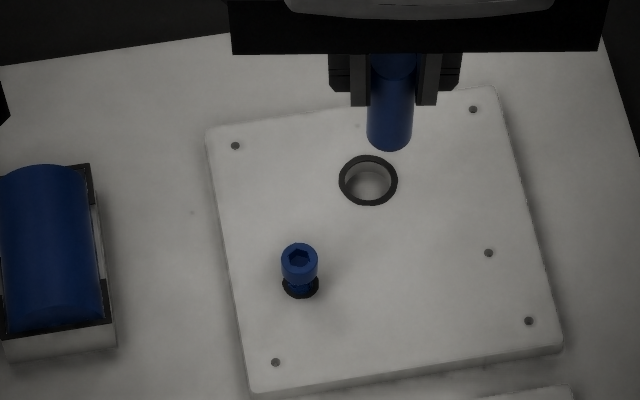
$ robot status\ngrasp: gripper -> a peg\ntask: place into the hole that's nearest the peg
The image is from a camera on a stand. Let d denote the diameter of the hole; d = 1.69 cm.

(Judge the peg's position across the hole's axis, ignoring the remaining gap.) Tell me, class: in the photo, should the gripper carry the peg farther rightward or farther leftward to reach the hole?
It should carry it farther leftward.

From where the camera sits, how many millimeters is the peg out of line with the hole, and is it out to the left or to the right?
7 mm, to the right

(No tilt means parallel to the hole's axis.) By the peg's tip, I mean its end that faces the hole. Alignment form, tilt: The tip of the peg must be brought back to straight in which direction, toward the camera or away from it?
The tip must be brought back 4° toward the camera.

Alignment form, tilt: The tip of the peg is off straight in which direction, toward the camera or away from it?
The tip is off straight by 4° away from the camera.

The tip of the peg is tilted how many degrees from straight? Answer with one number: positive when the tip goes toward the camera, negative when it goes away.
-4°
